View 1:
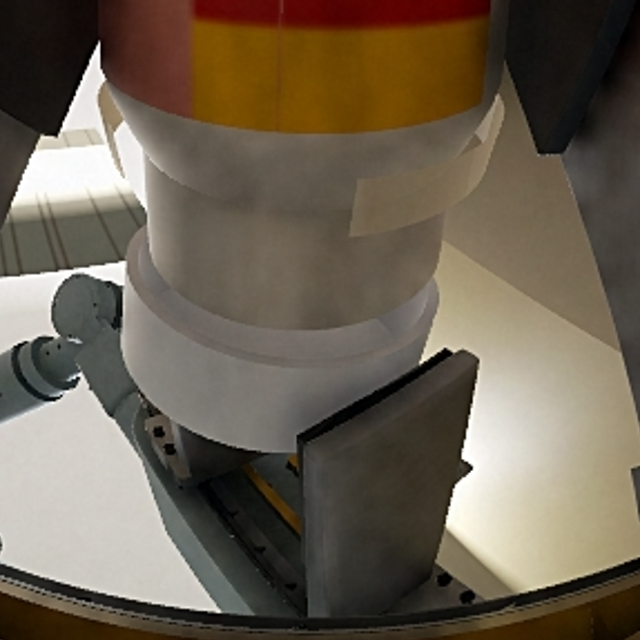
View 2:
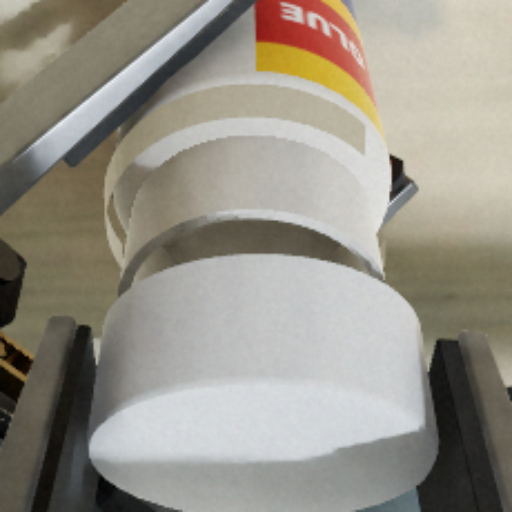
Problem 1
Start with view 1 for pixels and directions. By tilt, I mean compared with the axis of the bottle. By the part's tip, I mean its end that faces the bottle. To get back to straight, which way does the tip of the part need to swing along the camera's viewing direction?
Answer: Toward the camera
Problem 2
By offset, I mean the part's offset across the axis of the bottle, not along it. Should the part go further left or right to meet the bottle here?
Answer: right
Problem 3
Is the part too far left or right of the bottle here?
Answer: left
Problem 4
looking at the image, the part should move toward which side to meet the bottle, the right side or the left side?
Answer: the right side
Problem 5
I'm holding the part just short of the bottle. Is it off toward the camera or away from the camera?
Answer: It's off away from the camera.
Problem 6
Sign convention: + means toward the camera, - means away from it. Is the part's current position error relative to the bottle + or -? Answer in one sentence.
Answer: The error is -.
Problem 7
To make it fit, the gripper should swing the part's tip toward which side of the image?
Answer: Left
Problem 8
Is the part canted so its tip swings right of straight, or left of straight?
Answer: Right
